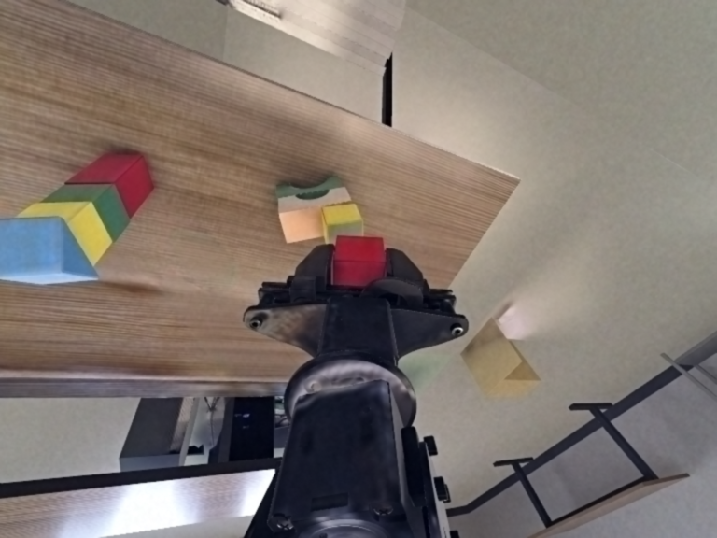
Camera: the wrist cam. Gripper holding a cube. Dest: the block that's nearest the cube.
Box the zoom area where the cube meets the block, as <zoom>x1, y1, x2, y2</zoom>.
<zoom>280, 160, 440, 320</zoom>
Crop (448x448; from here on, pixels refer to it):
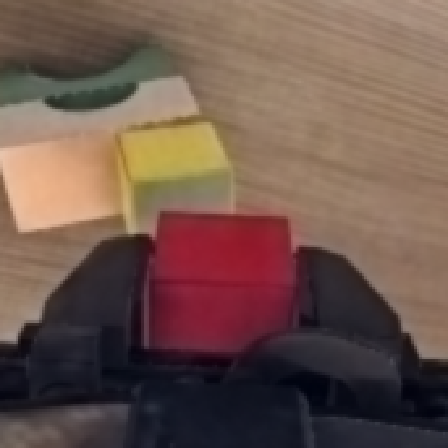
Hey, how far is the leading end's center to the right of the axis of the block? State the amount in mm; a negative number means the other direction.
5
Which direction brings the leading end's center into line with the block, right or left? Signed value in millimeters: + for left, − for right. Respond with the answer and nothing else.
5
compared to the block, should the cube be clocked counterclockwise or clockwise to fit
counterclockwise
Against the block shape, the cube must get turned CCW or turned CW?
CCW
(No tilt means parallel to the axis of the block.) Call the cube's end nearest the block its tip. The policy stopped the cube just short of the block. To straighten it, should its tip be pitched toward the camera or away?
Its tip should be pitched toward the camera.
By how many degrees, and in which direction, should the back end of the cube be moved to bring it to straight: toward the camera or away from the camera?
7°, away from the camera
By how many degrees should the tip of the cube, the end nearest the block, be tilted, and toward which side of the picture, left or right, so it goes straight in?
12° to the left
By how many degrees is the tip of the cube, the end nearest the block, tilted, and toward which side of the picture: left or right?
12° to the right
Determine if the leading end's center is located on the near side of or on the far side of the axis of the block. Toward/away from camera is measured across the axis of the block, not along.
near side
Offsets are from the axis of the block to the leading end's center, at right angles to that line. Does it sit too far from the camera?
No.
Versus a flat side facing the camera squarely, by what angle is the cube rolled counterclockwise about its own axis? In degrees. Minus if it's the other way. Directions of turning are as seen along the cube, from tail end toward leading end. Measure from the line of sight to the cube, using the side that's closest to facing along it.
-2
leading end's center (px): [221, 263]
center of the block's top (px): [184, 221]
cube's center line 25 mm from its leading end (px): [220, 324]
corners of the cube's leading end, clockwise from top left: [158, 208], [289, 215], [278, 314], [157, 308]
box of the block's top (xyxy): [127, 167, 236, 271]
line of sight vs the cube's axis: 32°
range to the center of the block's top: 23.6 cm
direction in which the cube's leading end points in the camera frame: [0.01, -0.57, 0.82]
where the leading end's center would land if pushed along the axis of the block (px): [193, 191]
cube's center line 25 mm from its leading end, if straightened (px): [245, 328]
